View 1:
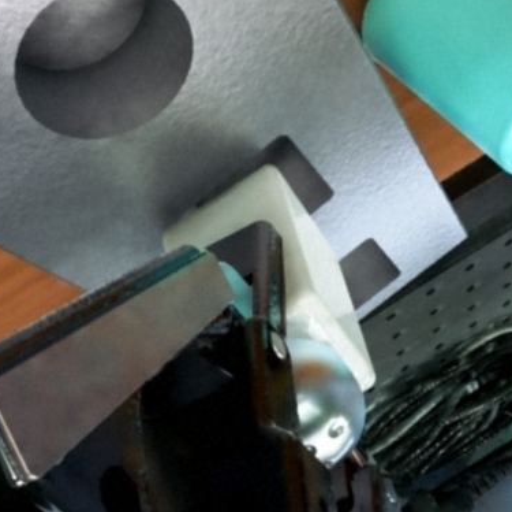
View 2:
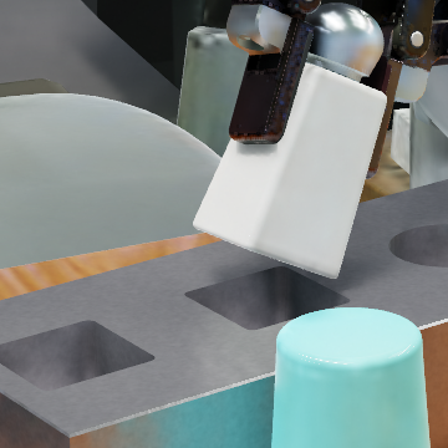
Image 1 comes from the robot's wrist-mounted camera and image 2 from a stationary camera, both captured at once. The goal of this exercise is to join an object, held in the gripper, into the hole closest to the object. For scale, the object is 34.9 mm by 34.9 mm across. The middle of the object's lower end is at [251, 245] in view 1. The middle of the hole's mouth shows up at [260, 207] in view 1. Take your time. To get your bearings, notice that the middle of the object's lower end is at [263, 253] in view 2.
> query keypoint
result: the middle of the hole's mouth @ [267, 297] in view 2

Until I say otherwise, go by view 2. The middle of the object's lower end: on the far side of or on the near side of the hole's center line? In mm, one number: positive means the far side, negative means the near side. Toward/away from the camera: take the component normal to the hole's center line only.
+8

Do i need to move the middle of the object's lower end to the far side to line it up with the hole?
no

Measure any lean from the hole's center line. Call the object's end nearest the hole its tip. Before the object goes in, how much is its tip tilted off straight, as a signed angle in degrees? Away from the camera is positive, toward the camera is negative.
-20°

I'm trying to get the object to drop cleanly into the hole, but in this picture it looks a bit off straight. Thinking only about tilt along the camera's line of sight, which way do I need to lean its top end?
Toward the camera

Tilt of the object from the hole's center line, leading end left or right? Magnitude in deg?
left, 22°

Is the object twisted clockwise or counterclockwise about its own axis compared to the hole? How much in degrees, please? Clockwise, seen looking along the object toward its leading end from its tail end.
clockwise, 4°

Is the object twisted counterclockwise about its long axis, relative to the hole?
no

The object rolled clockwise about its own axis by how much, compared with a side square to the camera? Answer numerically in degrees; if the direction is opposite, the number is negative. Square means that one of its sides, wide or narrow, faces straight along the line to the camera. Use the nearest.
-34
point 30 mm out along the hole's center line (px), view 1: [313, 285]
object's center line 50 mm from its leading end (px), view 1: [281, 354]
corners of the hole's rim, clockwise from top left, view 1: [173, 222], [284, 131], [336, 194], [240, 271]
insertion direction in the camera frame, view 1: [-0.47, -0.69, 0.54]
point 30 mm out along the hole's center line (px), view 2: [264, 203]
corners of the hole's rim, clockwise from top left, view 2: [181, 293], [282, 265], [353, 301], [250, 331]
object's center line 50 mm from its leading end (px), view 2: [320, 97]
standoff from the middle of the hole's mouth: 11 mm
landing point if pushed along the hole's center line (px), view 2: [264, 287]
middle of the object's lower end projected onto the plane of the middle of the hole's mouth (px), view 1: [233, 217]

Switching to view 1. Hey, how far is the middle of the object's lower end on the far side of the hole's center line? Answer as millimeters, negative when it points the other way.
-3

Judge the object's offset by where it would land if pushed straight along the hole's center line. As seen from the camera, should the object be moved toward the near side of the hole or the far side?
far
